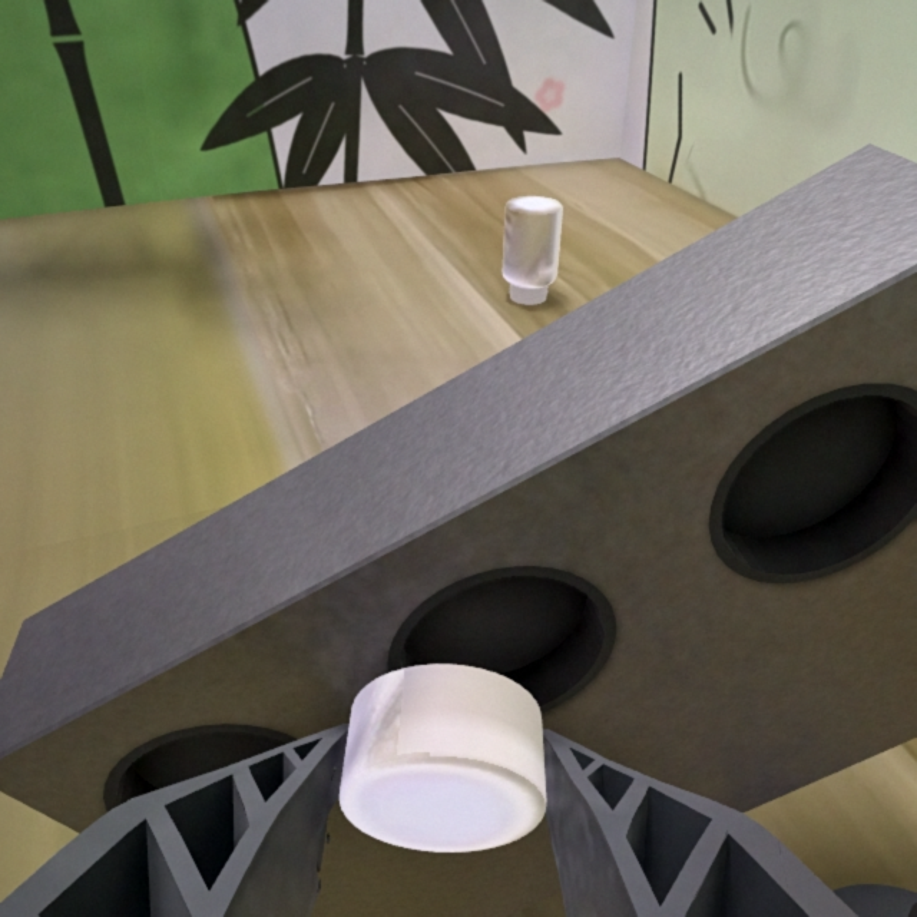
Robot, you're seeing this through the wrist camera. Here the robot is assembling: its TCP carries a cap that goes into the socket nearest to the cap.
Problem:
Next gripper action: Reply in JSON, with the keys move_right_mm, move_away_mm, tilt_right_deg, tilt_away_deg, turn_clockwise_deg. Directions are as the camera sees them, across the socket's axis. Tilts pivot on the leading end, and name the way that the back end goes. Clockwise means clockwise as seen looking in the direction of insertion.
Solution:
{"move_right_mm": 10.3, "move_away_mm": -4.2, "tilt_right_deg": 12, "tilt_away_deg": -4, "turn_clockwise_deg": 0}
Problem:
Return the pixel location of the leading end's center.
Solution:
[446, 715]
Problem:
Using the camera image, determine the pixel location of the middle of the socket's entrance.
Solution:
[503, 652]
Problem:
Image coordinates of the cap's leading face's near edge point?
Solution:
[429, 660]
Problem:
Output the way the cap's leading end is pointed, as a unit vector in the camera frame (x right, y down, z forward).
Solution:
[0.03, -0.66, 0.75]
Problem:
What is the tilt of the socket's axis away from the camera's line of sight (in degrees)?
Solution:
51
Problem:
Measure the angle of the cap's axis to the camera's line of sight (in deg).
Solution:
60
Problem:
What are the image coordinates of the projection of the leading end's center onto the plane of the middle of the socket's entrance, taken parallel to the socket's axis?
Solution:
[441, 686]
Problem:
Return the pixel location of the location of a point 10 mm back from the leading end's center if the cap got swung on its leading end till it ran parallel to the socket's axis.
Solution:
[457, 776]
